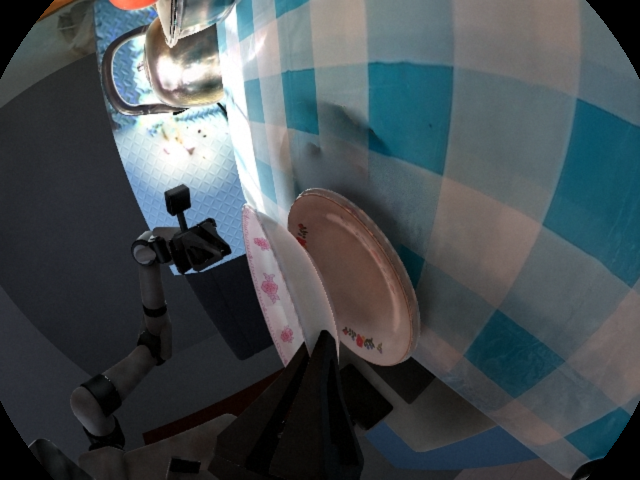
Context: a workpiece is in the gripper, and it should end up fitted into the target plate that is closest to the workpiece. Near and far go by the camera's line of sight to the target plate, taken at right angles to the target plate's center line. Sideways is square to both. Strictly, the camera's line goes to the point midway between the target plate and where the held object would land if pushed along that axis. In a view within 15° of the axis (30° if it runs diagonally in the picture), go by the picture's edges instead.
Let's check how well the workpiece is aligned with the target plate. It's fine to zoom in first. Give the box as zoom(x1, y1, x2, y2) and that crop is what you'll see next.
zoom(220, 150, 510, 440)
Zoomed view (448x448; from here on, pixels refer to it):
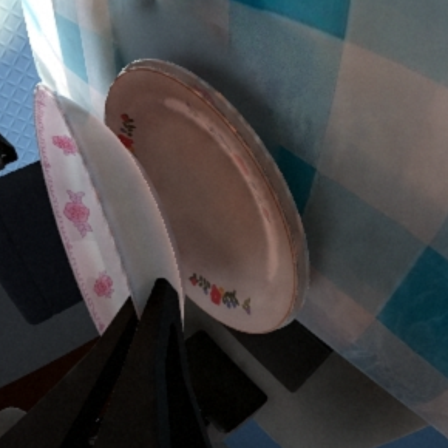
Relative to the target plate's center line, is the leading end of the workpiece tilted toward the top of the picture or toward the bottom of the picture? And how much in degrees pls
down, 10 degrees
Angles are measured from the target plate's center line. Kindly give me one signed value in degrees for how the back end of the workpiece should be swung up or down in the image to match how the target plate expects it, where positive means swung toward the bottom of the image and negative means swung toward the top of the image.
+10°
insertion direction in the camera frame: [0.82, -0.39, 0.43]
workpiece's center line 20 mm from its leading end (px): (105, 243)
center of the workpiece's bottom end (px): (139, 231)
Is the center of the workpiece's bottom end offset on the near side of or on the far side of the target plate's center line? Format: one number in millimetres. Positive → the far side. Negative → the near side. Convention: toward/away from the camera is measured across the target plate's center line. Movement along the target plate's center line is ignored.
1
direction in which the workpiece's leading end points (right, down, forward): [0.89, -0.25, 0.38]
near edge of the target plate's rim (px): (253, 166)
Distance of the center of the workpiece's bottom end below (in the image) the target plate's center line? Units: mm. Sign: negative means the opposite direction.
-1
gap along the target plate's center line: 28 mm
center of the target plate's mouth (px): (181, 209)
